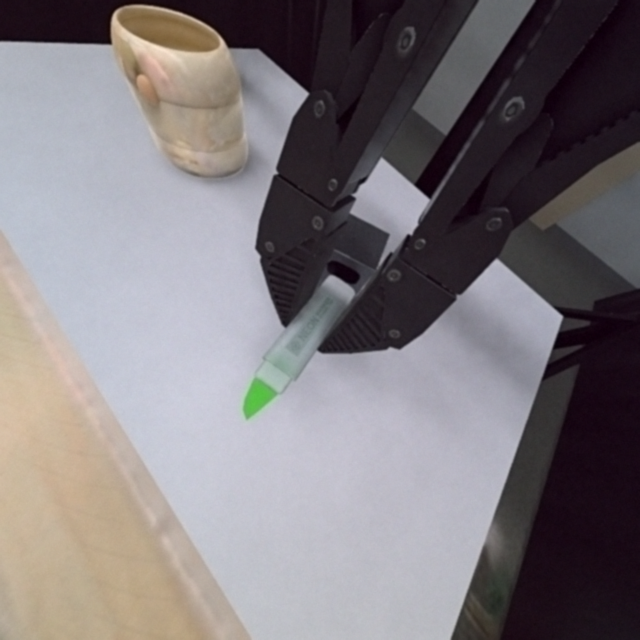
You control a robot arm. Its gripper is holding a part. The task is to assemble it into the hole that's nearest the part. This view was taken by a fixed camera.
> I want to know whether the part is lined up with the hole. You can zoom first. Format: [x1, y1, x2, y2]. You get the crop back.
[240, 240, 410, 410]
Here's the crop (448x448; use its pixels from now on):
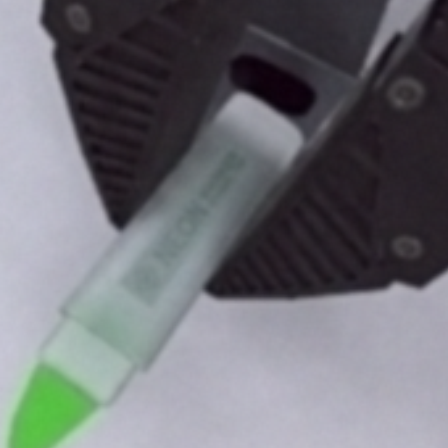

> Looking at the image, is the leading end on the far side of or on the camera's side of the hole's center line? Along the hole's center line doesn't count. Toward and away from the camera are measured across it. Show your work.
Leading end at x=267, y=121, hole at x=271, y=86
Gap along the axis ≈ 6.8 mm
Pushed straight in, it lands at x=275, y=103
Its miss has a component of 13.7 px away from the camera
Scale that way ≈ 2.34 px/mm
Offset = 13.7 / 2.34 = 5.9 mm
Final answer: far side

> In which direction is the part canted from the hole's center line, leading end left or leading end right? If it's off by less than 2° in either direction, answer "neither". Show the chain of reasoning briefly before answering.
Leading end at x=267, y=121
50 mm back along its center line: x=166, y=256
If it were straight, that would be at x=195, y=273
The difference has a component of 33.9 px left
At about 4.12 px/mm, that's 33.9 / 4.12 = 8.2 mm
Its tail end leans asin(8.2 / 50) = 9° that way, so its leading end points right
Final answer: right
